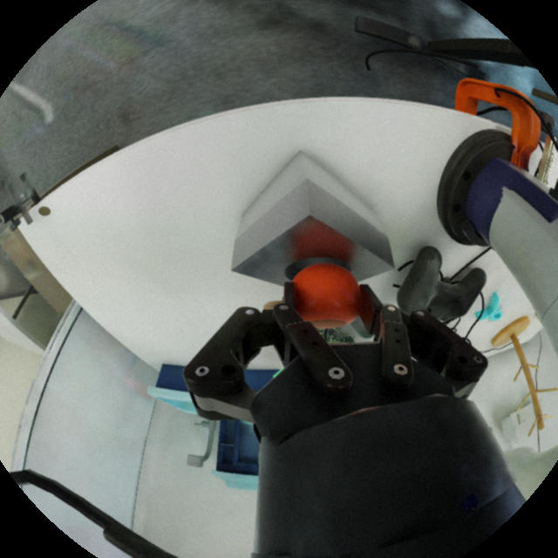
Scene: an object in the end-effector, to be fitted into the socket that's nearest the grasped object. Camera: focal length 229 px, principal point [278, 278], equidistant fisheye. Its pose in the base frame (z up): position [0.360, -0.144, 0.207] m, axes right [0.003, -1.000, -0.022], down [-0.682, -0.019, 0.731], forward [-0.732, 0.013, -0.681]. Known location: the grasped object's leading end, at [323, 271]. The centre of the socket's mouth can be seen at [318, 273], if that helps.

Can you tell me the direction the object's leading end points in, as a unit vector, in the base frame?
[0.32, -0.02, -0.95]
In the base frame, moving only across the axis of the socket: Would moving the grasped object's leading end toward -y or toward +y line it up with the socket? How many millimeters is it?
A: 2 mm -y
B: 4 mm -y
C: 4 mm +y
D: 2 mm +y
C
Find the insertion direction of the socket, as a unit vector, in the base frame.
[0.35, 0.00, -0.94]
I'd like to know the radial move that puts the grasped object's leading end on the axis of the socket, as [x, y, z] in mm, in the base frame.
[-4.5, 3.8, -1.7]
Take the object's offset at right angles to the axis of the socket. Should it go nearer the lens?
No
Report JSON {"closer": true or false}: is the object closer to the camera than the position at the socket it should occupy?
{"closer": true}
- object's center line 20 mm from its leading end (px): [324, 294]
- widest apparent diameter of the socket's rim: 67 px
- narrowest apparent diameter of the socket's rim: 28 px
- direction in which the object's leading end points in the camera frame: [0.04, -0.91, 0.41]
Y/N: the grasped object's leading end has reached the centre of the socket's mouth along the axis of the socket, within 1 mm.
yes
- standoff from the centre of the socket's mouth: 1 mm
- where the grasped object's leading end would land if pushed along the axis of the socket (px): [323, 270]
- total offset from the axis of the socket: 6 mm
